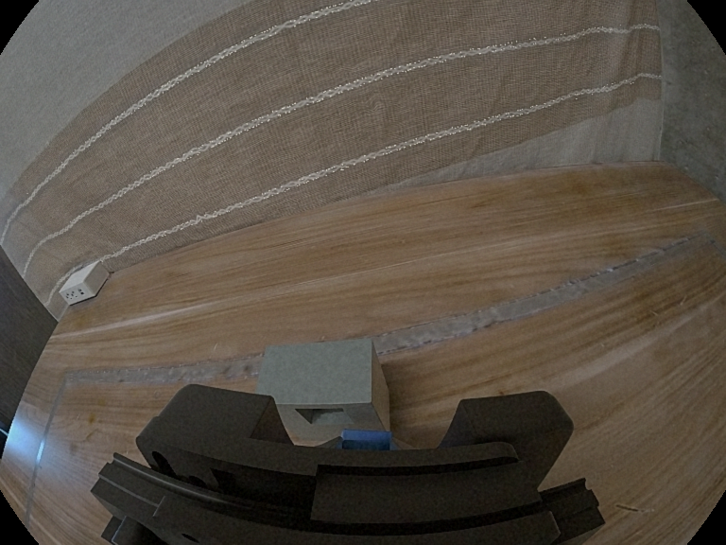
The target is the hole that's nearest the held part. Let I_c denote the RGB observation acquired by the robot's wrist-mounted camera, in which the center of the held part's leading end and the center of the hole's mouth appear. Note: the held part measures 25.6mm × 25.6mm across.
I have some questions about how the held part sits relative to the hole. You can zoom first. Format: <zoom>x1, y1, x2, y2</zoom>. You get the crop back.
<zoom>280, 270, 520, 510</zoom>
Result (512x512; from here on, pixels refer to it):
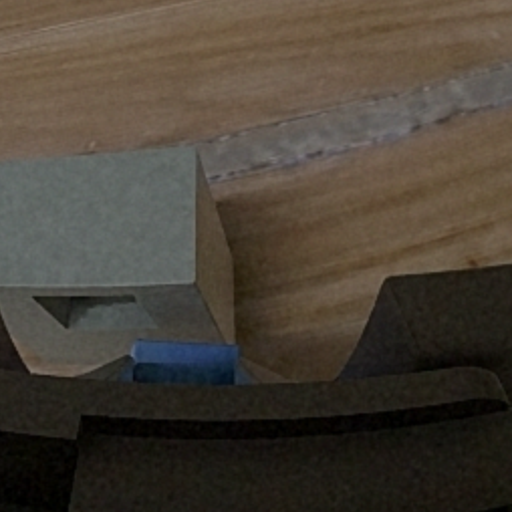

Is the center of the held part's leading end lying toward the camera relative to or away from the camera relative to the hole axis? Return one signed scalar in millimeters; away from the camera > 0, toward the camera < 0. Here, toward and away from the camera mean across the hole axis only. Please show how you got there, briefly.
Leading end at (180, 353), hole at (97, 314)
Gap along the axis ≈ 9.3 mm
Pushed straight in, it lands at (181, 321)
Its miss has a component of 2.3 px away from the camera
Scale that way ≈ 1.17 px/mm
Offset = 2.3 / 1.17 = 2.0 mm
Final answer: 2.0

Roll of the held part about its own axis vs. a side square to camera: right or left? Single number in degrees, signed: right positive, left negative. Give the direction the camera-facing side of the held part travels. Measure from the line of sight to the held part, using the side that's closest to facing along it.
8

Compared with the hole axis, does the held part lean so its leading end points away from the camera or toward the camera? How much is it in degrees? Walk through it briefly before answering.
If it were straight, the held part would be seen about 74° from end-on
It's seen about 76° from end-on
Its tail end leans 76 - 74 = 2° away from the camera, so its leading end points toward the camera
Final answer: 2° toward

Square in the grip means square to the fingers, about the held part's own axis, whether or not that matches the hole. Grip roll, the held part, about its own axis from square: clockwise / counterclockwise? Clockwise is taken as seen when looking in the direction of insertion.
Clockwise

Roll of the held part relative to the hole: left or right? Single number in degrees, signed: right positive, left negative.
20

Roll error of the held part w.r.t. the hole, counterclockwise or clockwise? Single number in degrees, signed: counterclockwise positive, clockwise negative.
-20

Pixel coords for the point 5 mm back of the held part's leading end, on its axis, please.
(179, 371)

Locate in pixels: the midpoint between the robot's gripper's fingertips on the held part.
(180, 370)

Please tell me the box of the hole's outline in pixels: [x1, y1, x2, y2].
[30, 295, 159, 329]

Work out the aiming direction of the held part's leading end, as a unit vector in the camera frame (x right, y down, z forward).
[0.03, -0.70, 0.72]
